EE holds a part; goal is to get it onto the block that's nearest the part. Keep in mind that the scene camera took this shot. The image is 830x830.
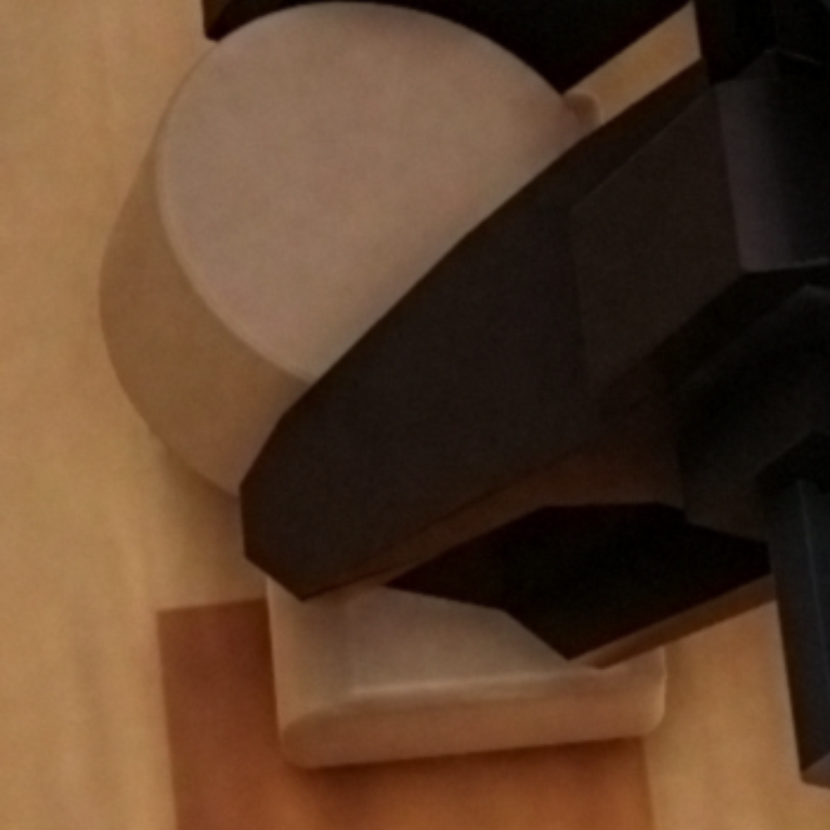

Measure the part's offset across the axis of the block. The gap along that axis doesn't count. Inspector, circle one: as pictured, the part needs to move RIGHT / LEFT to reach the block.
Right
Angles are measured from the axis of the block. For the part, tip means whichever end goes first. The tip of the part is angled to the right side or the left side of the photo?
It is angled to the left side.
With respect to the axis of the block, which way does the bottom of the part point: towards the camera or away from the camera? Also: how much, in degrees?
towards, 5 degrees
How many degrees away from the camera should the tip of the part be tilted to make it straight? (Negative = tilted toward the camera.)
5°
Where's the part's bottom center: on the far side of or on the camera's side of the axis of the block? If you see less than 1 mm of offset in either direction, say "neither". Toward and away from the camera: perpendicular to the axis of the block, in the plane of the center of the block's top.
neither
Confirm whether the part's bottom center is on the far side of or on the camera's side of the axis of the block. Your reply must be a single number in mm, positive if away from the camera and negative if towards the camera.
-0.4
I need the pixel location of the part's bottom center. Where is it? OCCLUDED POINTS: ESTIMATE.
(326, 327)
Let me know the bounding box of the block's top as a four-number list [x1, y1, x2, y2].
[255, 79, 664, 714]
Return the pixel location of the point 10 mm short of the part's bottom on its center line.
(373, 238)
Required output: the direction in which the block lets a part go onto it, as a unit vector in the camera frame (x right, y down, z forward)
[-0.12, 0.43, 0.90]
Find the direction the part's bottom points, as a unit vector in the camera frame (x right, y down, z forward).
[-0.40, 0.50, 0.77]
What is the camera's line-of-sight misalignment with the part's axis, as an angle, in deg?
34 degrees
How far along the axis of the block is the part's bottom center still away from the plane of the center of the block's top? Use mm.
10.2 mm
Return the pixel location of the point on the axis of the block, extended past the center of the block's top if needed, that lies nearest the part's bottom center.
(452, 313)
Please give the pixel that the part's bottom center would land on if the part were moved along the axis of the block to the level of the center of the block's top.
(333, 400)
